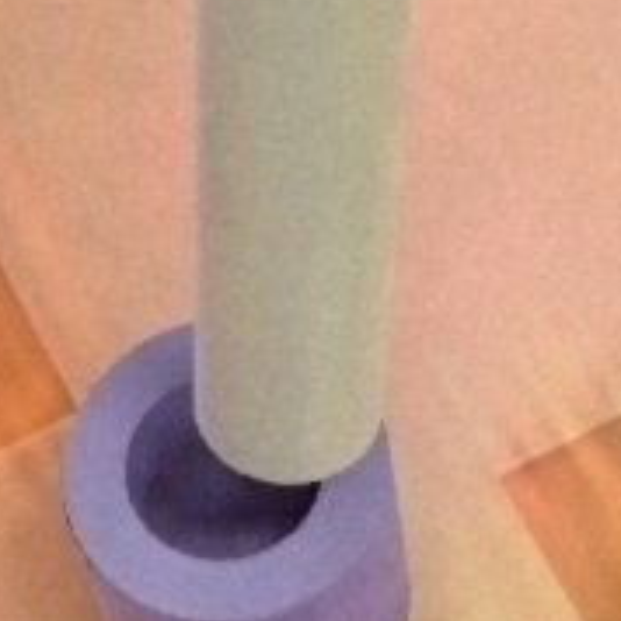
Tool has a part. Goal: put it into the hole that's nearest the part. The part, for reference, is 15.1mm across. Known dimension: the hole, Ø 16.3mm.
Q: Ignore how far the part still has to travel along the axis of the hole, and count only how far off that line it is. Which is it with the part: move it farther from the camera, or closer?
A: Move it closer to the camera, 1.8 mm.
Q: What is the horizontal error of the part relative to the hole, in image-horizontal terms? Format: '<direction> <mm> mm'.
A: right 6.2 mm
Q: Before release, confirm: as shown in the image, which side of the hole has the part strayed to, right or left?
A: Right
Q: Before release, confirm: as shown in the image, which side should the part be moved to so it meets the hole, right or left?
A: Left
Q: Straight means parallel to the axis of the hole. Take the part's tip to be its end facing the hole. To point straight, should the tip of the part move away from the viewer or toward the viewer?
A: away
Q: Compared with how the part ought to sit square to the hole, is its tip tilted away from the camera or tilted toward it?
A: Toward it
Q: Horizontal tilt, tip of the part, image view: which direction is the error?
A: Left
